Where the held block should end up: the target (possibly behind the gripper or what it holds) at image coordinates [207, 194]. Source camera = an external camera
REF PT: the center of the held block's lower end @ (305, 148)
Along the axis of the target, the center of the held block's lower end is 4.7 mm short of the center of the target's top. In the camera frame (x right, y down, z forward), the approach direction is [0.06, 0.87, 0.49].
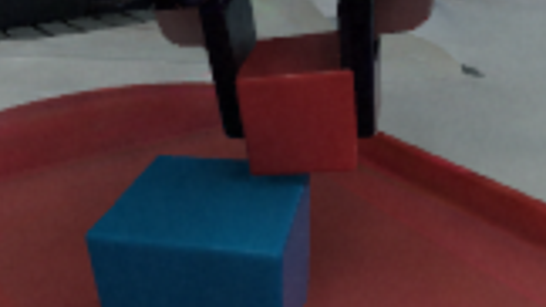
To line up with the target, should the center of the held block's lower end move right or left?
left
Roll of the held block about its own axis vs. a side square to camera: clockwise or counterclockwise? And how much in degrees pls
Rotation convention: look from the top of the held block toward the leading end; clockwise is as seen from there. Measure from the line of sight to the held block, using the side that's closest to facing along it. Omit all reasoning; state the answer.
5 degrees clockwise
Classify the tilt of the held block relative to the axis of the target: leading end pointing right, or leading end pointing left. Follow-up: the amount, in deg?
6 degrees right
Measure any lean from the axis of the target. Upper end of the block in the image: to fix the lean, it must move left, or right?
right
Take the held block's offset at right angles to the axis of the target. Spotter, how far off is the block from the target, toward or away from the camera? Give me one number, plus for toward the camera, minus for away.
-17 mm
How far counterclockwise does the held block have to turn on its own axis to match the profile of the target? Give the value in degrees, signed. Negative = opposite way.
-5
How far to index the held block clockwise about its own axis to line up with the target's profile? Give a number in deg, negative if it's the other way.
5
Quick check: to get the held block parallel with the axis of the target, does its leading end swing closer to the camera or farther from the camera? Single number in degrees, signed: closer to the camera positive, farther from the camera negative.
7
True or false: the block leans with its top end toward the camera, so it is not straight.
True
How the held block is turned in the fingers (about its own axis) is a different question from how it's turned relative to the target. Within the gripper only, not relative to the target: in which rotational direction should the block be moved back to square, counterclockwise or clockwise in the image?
Clockwise
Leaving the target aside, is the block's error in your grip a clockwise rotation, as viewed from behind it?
No
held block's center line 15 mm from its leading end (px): (300, 101)
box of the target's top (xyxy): [81, 152, 310, 254]
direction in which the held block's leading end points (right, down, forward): [0.17, 0.80, 0.58]
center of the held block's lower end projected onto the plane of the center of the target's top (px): (304, 163)
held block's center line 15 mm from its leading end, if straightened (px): (305, 99)
